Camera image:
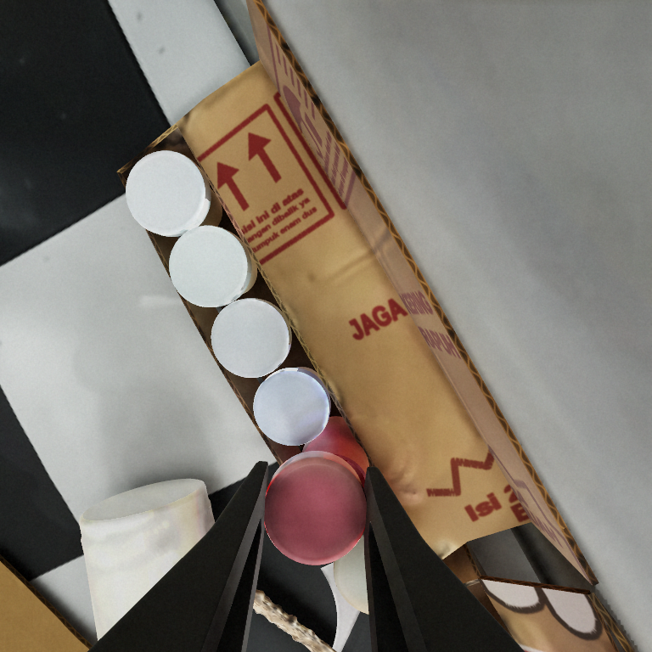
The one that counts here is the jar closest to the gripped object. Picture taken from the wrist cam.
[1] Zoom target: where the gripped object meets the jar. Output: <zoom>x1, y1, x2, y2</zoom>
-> <zoom>240, 410, 410, 580</zoom>
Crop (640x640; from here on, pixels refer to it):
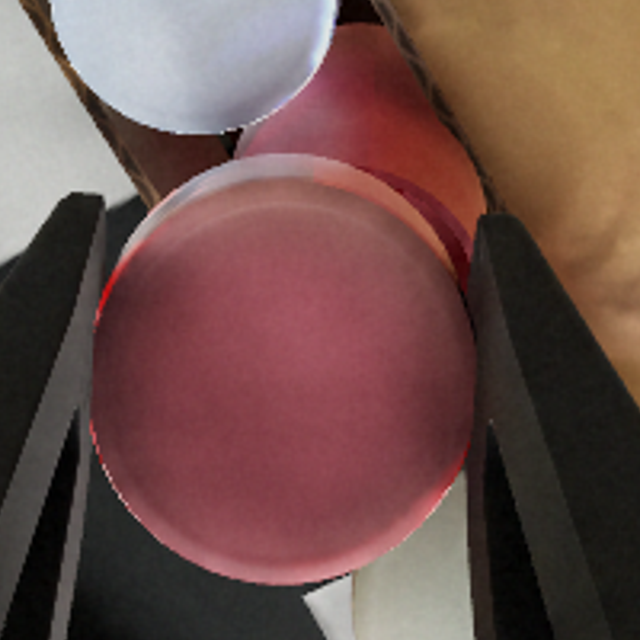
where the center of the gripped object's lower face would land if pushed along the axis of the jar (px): (290, 304)
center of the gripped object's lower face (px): (283, 341)
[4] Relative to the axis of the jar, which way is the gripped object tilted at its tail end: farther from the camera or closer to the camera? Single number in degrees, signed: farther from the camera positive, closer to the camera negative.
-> -9.3
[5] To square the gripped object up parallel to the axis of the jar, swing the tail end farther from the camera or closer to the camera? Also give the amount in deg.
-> farther, 9.3°
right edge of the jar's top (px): (491, 328)
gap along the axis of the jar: 6.6 mm
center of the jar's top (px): (345, 307)
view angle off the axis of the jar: 25.7°
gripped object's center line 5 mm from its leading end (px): (283, 363)
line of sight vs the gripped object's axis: 17.9°
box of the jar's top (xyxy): [201, 166, 490, 446]
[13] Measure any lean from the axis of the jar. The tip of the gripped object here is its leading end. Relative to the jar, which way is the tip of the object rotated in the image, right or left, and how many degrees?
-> Left, 3.3 degrees
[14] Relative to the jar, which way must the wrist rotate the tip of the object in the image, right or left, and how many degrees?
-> Right, 3.3 degrees
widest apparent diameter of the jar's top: 291 px
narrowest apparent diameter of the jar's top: 278 px
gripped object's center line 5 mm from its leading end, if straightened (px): (278, 372)
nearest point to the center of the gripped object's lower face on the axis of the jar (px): (342, 344)
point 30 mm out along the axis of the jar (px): (326, 516)
